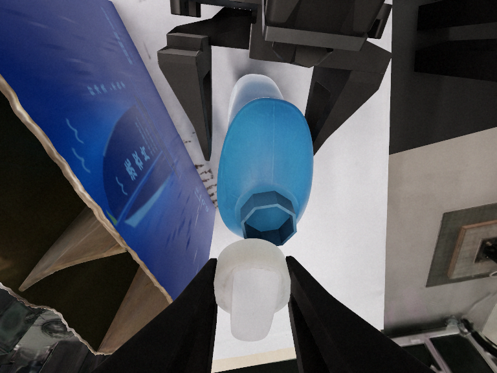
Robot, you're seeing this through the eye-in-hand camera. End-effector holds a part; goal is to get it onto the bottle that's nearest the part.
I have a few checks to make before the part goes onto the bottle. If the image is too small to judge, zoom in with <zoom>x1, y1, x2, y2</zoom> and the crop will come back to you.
<zoom>170, 180, 340, 350</zoom>
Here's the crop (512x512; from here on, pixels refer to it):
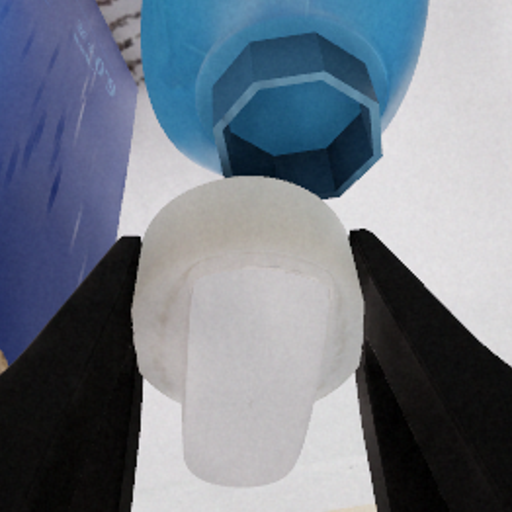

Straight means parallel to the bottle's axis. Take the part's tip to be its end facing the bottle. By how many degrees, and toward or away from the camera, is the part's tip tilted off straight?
4.3 degrees, away from the camera.

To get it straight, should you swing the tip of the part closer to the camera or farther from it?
closer

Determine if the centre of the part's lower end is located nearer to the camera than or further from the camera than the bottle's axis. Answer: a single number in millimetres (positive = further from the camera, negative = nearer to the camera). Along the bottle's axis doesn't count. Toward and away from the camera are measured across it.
+13.8

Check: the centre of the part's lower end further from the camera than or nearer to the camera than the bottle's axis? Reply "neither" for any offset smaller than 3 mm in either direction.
Further
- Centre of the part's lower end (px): (245, 259)
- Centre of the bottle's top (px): (299, 143)
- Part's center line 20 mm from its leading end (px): (250, 379)
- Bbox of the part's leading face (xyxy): [139, 175, 349, 333]
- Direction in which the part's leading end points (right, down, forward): [-0.02, -0.44, 0.90]
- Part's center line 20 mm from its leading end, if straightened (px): (252, 386)
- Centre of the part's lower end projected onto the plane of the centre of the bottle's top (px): (242, 215)
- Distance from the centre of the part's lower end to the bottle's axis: 17.0 mm
